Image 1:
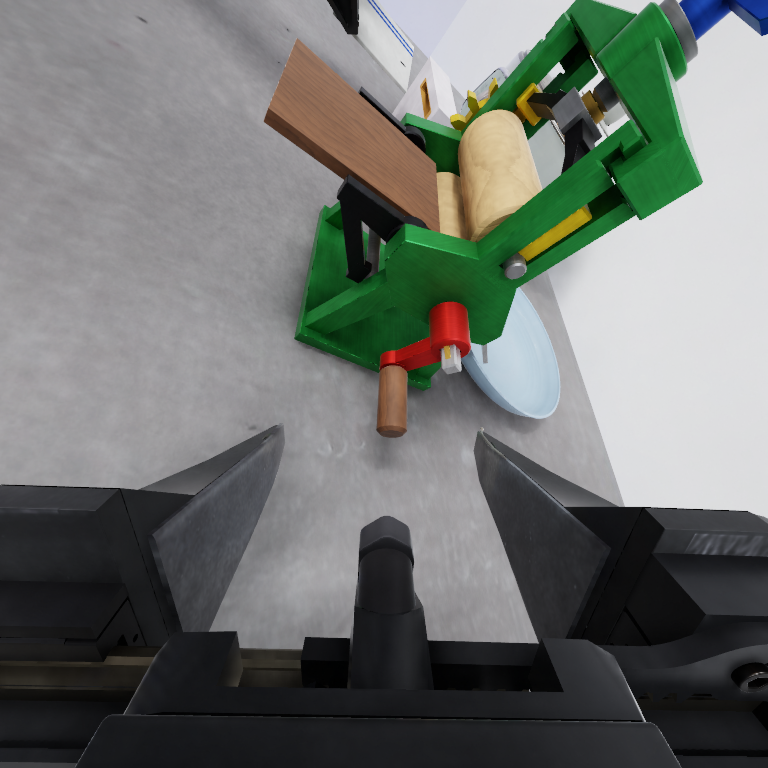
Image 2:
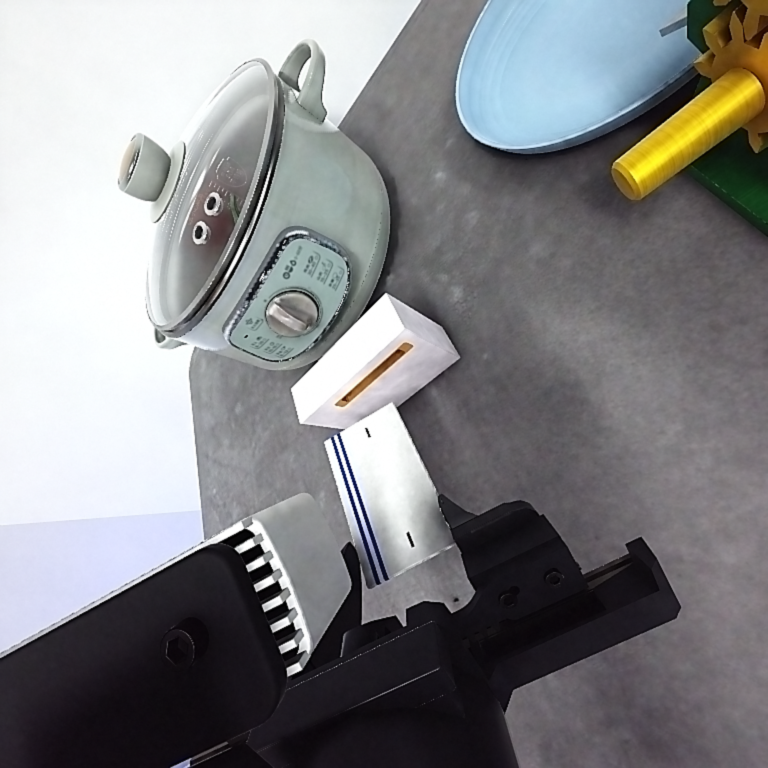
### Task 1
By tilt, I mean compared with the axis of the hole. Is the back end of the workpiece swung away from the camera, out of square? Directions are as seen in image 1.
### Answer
No

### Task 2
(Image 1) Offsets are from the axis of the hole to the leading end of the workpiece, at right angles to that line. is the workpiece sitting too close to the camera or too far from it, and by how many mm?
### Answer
too far from the camera, 22.6 mm

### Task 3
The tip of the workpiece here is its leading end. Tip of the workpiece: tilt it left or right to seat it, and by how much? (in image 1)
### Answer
Right by 4°

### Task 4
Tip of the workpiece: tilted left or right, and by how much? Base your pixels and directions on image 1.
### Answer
Left by 4°

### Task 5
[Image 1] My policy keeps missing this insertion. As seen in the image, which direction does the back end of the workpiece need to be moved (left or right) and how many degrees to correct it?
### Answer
Left, 4 degrees

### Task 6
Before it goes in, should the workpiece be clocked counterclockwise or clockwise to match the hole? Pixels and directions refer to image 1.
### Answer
counterclockwise
